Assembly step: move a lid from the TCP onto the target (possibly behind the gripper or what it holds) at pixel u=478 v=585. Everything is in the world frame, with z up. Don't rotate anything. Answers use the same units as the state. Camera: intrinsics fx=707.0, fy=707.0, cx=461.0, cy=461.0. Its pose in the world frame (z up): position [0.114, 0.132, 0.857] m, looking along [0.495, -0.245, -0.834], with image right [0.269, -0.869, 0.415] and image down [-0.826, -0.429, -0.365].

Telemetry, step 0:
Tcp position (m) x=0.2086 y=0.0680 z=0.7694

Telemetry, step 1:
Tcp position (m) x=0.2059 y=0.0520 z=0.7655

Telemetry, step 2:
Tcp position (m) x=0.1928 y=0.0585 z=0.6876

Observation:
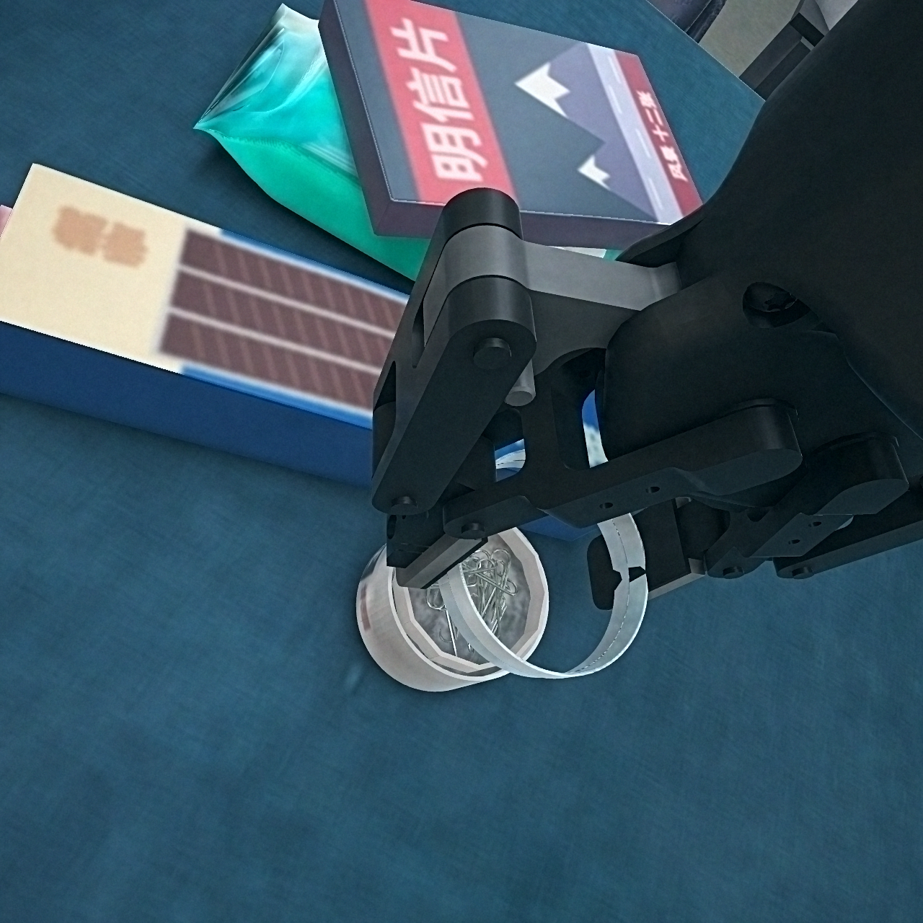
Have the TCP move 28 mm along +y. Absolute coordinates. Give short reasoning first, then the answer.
Now at x=0.1928 y=0.0585 z=0.6876
Move by x=0.0000 y=0.0280 z=0.0000
x: 0.1928 + 0.0000 = 0.1928
y: 0.0585 + 0.0280 = 0.0865
z: 0.6876 + 0.0000 = 0.6876
So: x=0.1928 y=0.0865 z=0.6876

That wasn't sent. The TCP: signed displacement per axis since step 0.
x=-0.0158 y=-0.0095 z=-0.0818
